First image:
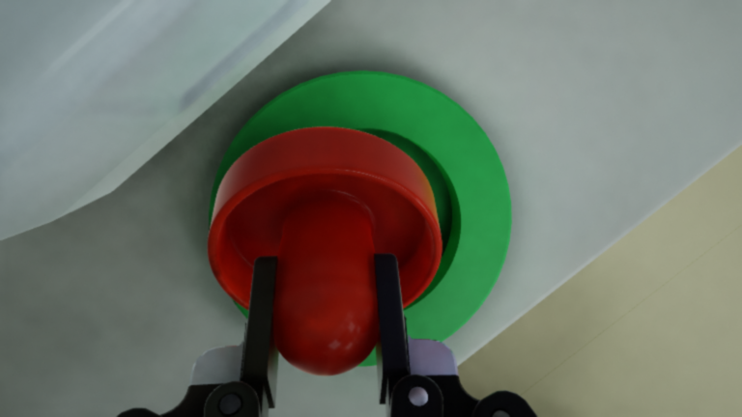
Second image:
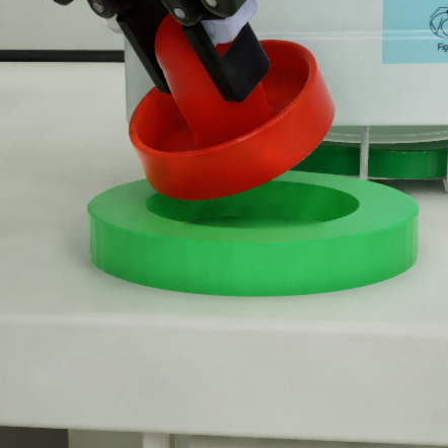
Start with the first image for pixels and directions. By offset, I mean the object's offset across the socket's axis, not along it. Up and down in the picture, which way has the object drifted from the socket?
Up

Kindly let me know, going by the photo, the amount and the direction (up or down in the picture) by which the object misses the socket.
Up, 9 mm

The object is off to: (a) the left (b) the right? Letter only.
a

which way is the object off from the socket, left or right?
left

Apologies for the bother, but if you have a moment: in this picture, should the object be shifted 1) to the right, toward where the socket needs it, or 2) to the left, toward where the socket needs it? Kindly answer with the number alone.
1

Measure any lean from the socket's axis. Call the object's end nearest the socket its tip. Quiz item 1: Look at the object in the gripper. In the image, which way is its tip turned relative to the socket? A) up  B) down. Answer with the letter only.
A

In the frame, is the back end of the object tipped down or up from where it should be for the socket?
down
